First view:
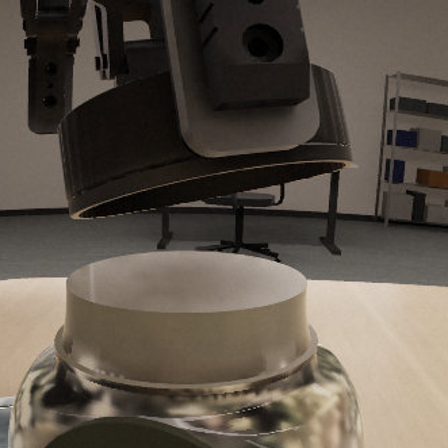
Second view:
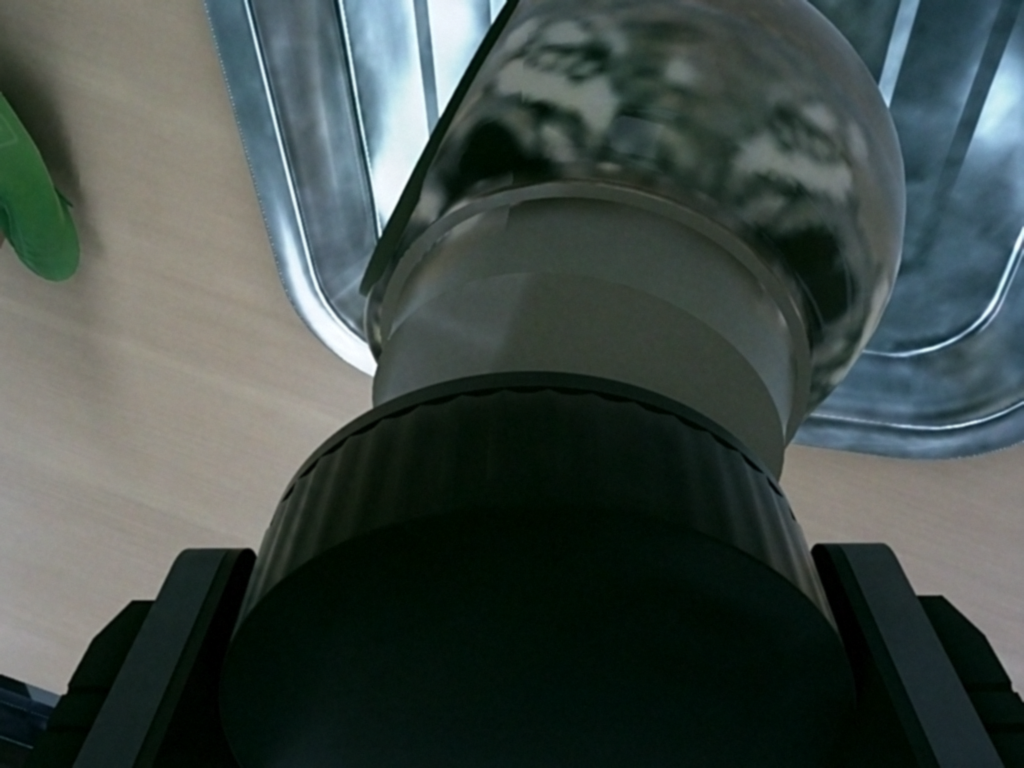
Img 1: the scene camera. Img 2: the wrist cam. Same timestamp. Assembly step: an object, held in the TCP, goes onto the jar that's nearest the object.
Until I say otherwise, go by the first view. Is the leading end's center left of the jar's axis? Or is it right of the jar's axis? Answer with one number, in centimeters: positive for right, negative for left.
+0.5
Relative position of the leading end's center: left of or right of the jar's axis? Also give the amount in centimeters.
Right, 0.5 cm
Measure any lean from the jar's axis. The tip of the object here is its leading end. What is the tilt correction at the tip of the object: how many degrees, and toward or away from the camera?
10° away from the camera
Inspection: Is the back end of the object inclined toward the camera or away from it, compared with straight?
The back end is inclined 10° away from the camera.
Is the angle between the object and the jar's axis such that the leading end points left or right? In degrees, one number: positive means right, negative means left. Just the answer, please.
+12
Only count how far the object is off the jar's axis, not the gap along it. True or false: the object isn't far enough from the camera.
False
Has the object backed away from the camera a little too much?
Yes
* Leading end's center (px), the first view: x=212, y=189
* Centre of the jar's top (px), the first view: x=186, y=275
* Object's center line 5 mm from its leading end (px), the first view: x=208, y=167
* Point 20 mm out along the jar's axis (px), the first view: x=187, y=187
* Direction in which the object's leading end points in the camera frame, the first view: [0.18, 0.95, 0.25]
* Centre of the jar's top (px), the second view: x=566, y=445
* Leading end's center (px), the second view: x=532, y=592
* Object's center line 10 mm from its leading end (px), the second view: x=532, y=661
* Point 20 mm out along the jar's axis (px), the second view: x=534, y=569
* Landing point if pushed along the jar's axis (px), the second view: x=563, y=471
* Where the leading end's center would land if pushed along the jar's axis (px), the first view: x=209, y=274
